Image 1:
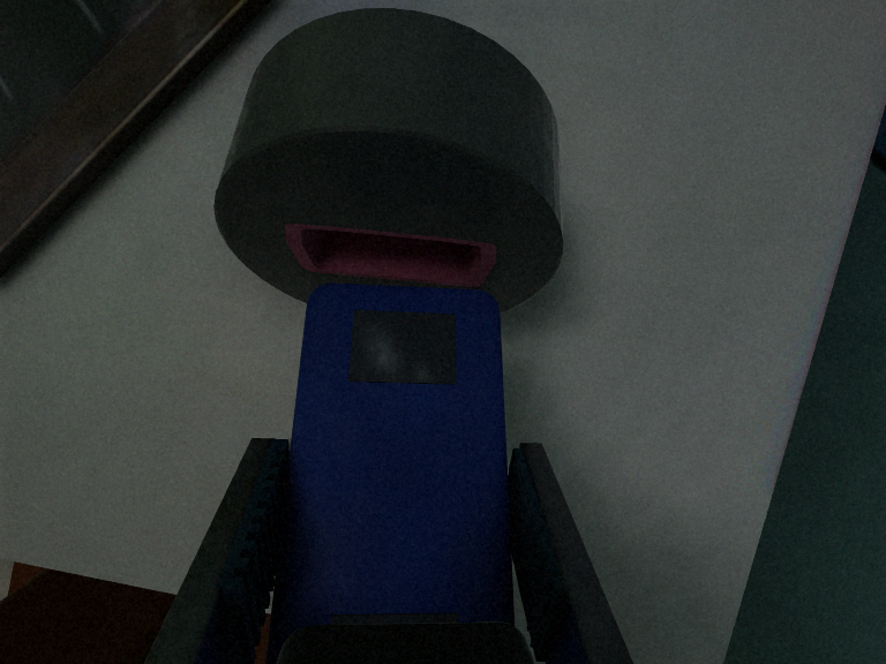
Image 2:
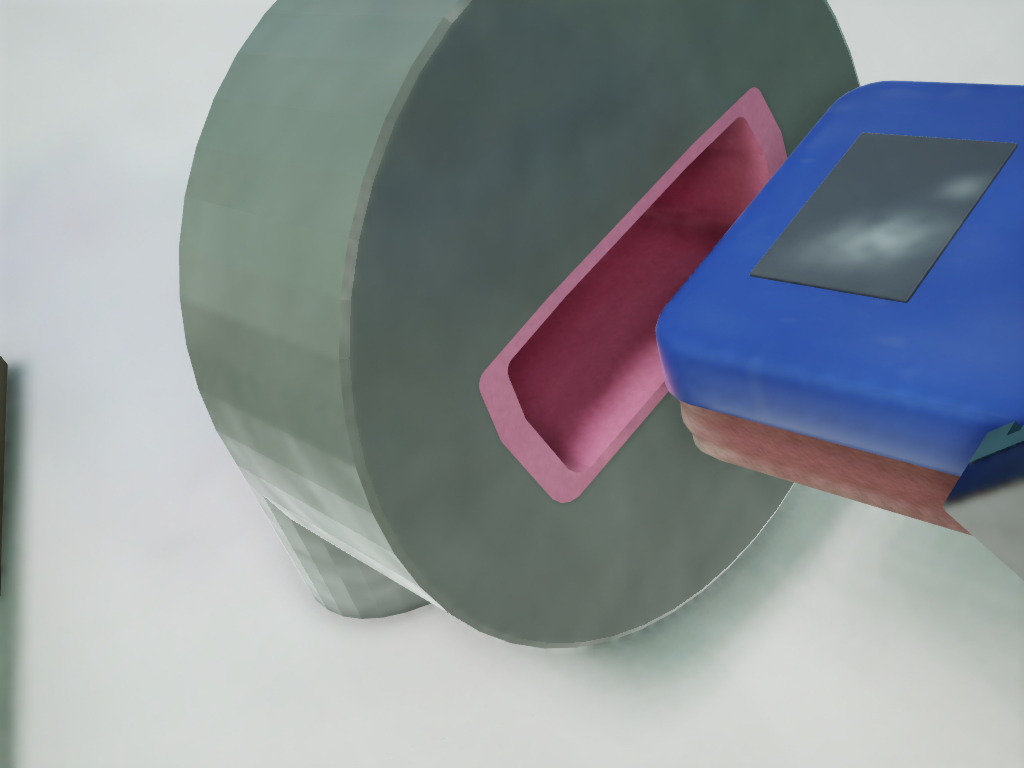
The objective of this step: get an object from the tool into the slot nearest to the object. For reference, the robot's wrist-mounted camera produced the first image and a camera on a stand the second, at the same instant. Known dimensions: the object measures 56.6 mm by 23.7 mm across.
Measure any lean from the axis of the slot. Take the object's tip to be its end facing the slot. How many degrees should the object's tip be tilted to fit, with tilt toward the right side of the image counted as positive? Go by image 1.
3.9°
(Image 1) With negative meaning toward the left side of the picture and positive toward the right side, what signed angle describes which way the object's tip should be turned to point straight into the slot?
+3.9°
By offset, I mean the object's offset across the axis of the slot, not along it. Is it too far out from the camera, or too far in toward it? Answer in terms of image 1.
Too far in toward the camera, 5.1 mm.
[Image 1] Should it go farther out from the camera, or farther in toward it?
Farther out from the camera, 5.1 mm.
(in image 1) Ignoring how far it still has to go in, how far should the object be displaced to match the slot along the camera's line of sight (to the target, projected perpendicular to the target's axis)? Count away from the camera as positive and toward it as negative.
+5.1 mm
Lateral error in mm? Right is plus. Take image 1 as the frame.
5.5 mm
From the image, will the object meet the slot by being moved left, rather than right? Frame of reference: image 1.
Yes
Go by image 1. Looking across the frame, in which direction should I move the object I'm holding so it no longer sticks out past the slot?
To the left.
